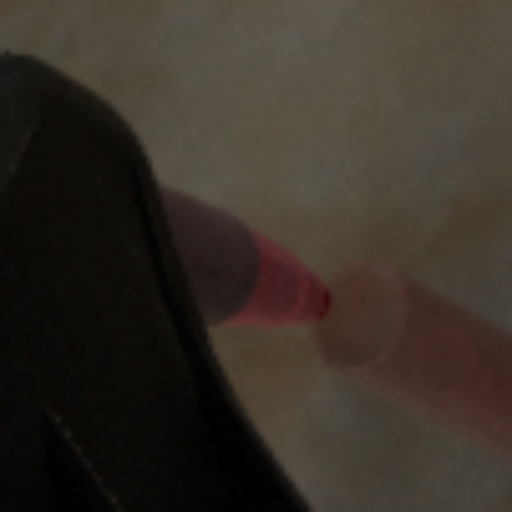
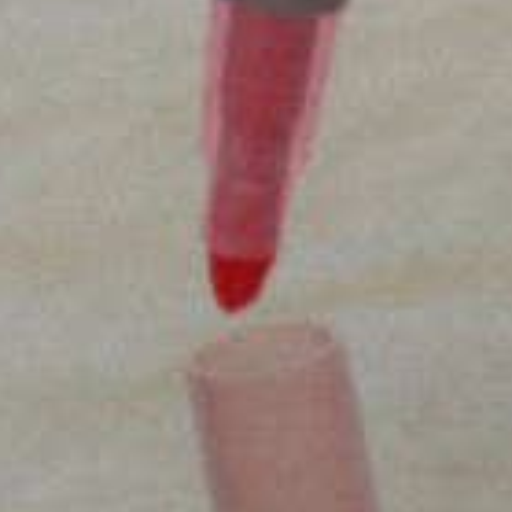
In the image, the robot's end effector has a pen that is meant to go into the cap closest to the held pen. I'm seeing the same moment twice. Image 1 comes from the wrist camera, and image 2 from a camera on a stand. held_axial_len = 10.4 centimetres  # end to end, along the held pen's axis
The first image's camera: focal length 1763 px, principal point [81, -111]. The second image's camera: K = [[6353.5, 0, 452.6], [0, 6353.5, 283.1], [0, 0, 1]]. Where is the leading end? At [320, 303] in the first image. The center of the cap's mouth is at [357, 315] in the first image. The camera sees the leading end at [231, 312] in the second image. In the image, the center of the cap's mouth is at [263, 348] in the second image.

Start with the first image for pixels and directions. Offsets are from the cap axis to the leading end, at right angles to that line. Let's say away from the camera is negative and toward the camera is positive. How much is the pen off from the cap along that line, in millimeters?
-1.9 mm
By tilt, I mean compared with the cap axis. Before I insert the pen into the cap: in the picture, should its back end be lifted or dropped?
Lifted
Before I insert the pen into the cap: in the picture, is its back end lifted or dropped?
Dropped
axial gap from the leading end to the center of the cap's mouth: 3.7 mm
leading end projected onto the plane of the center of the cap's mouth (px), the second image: [239, 356]
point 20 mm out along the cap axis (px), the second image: [214, 105]
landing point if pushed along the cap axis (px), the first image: [341, 314]
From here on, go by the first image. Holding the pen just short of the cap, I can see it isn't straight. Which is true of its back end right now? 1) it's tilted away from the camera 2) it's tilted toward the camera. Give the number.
2
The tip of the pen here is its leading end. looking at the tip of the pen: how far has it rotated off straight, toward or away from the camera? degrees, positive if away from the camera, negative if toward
+18°
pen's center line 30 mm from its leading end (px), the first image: [186, 261]
